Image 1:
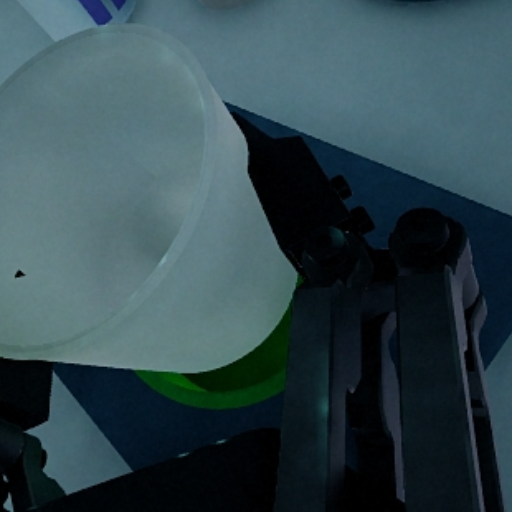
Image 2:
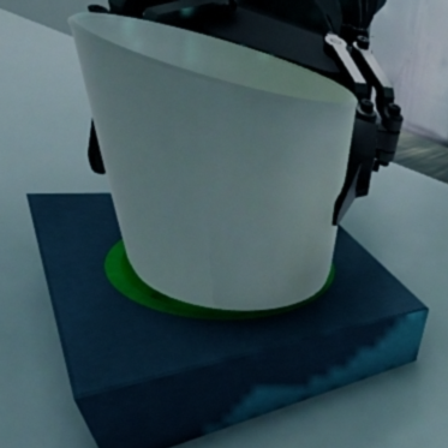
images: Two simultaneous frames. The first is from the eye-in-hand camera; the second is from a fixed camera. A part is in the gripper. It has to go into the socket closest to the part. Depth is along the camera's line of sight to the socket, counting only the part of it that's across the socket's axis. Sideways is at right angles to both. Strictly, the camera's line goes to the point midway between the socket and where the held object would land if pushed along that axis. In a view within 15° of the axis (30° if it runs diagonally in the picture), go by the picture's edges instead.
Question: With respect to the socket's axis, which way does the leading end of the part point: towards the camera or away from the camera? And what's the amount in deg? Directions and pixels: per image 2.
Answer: 0°
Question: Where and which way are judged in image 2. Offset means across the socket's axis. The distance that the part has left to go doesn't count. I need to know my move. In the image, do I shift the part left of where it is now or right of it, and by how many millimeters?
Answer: Left of it, 3 mm
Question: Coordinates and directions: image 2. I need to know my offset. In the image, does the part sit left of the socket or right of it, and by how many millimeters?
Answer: Right of it, 3 mm
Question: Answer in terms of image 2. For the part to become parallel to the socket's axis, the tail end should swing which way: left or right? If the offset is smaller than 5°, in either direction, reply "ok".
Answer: ok
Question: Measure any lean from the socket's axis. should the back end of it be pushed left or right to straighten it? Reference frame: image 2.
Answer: left
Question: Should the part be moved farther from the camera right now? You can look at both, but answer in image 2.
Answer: Yes
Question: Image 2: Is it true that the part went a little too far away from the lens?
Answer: No
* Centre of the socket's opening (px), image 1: (212, 272)
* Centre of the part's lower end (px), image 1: (194, 262)
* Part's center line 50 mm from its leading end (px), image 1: (116, 213)
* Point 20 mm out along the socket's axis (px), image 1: (190, 254)
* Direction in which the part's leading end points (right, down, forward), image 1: [0.51, 0.35, 0.79]
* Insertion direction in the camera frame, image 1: [0.47, 0.39, 0.79]
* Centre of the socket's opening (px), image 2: (232, 260)
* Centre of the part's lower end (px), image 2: (239, 263)
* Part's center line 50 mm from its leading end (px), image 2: (236, 145)
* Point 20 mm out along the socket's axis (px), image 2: (228, 218)
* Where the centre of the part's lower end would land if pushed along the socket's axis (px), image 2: (240, 268)
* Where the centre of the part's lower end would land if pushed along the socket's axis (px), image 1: (196, 263)
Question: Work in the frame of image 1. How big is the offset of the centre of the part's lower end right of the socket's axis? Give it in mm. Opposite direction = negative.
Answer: -6
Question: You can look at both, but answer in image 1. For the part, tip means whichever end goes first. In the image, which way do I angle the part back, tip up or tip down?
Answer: Tip down
